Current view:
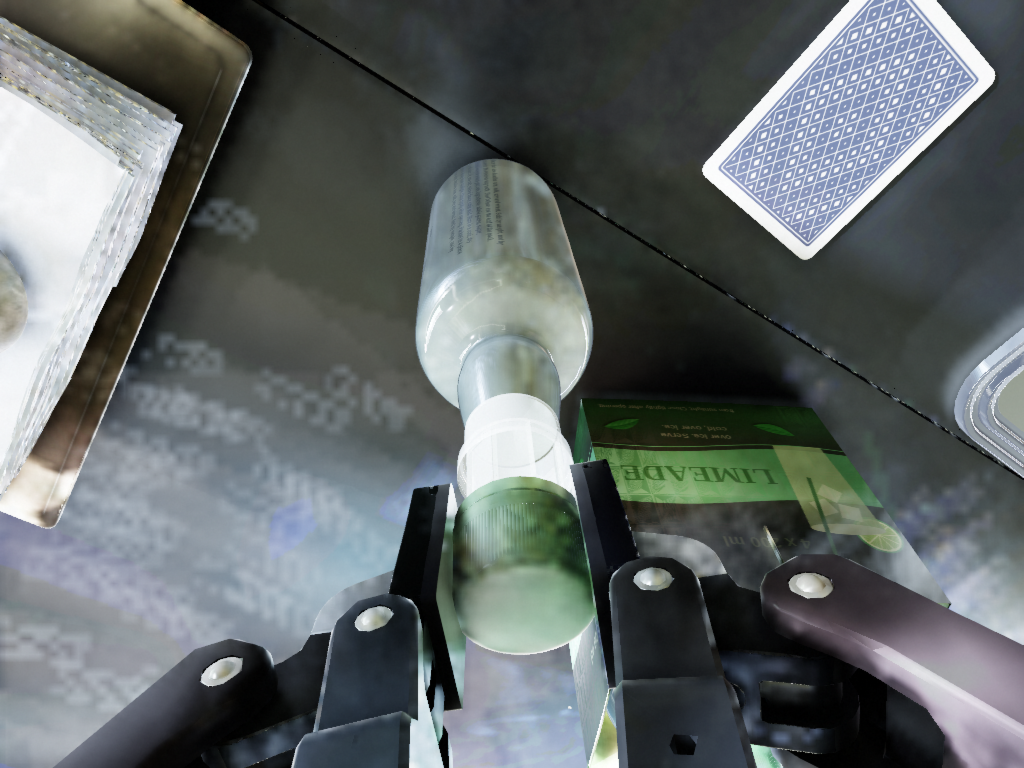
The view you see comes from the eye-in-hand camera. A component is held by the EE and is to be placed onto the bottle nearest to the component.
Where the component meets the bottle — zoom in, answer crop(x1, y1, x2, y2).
crop(390, 390, 640, 640)
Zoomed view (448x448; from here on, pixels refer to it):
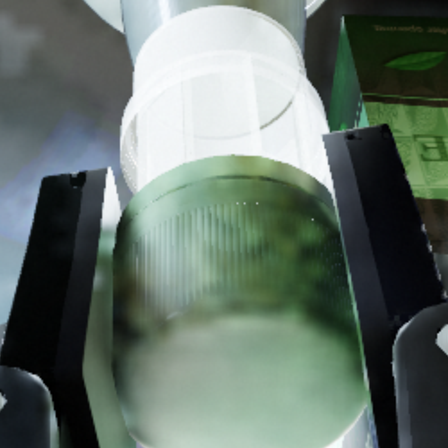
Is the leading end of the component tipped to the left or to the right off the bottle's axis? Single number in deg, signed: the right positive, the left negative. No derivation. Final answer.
0
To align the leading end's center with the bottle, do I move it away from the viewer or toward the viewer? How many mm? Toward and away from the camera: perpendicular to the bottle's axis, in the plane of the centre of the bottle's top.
toward, 1.8 mm
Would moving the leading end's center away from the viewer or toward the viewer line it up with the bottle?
toward
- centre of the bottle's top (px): (231, 220)
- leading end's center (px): (231, 242)
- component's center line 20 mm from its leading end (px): (242, 395)
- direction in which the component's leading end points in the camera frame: [-0.04, -0.54, 0.84]
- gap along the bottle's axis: 1.4 mm
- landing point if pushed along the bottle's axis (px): (230, 232)
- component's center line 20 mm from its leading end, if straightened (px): (244, 397)
